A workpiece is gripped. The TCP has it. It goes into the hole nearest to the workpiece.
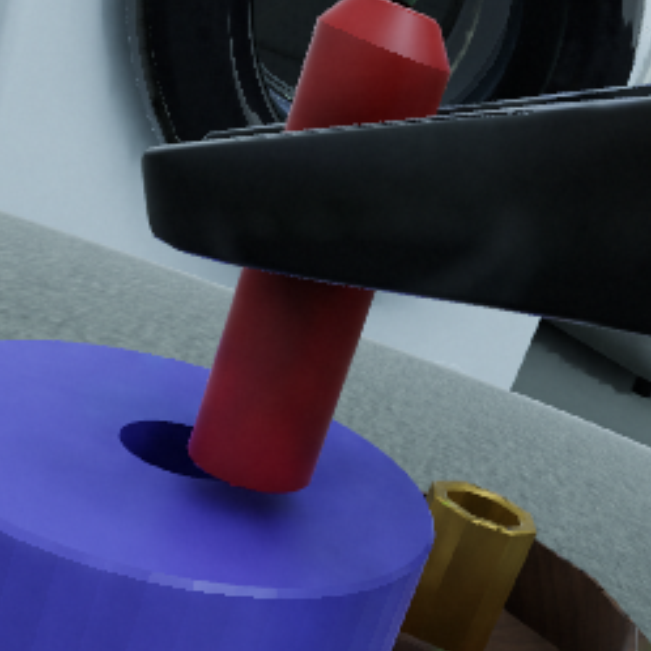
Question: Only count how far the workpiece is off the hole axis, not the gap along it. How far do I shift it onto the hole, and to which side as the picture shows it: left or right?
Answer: 5 mm to the left

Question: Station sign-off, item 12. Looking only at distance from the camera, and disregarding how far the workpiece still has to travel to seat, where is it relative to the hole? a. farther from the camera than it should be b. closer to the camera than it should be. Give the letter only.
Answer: b

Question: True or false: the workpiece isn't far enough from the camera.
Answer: True
